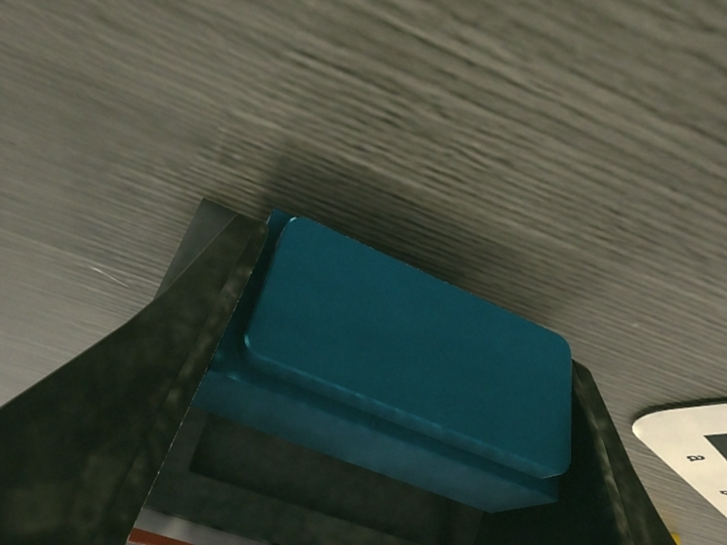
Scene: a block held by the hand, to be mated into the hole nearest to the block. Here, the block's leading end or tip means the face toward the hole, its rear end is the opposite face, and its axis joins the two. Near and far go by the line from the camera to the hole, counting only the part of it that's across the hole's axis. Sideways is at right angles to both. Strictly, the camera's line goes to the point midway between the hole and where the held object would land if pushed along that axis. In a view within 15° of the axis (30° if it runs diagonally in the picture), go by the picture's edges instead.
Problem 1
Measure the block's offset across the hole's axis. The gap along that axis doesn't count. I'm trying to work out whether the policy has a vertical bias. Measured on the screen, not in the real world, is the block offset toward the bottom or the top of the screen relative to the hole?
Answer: Top
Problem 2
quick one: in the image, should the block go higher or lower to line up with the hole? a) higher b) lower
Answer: b
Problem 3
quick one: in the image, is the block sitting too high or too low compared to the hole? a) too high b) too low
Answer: a
